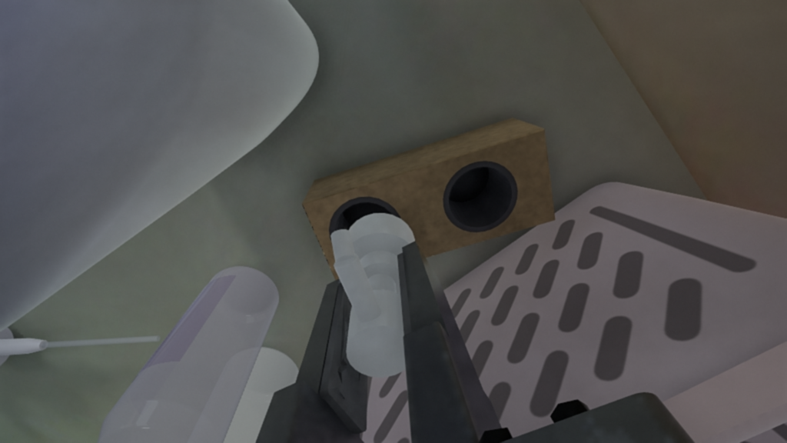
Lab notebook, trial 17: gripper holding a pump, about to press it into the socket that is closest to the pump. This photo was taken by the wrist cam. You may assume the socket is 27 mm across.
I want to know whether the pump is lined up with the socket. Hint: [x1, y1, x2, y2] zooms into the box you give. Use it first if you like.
[190, 100, 450, 360]
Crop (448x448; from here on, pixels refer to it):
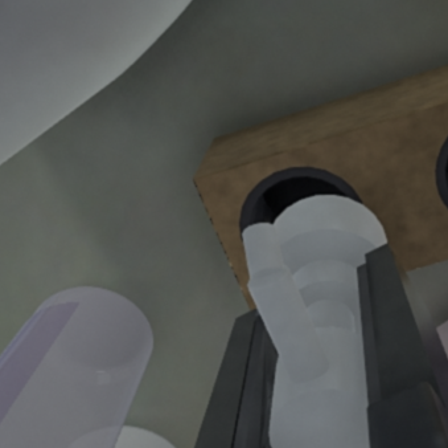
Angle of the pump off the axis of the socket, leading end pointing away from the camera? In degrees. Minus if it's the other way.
0.6
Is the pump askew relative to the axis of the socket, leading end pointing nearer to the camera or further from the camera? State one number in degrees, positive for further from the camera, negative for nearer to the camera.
0.6
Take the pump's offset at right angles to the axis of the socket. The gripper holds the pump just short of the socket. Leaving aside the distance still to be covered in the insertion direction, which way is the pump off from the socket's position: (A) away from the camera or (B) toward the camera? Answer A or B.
B
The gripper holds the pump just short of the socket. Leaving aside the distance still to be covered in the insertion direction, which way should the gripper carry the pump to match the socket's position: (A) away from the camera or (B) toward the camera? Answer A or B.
A
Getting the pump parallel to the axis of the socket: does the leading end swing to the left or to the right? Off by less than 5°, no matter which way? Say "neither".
neither
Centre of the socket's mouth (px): (304, 228)
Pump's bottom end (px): (327, 249)
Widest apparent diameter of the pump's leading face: 121 px
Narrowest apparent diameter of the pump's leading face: 108 px
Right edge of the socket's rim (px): (359, 227)
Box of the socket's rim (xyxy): [249, 176, 357, 276]
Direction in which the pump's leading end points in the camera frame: [-0.03, -0.39, 0.92]
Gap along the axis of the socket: 23 mm
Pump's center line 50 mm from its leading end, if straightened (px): (335, 425)
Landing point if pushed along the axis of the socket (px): (325, 205)
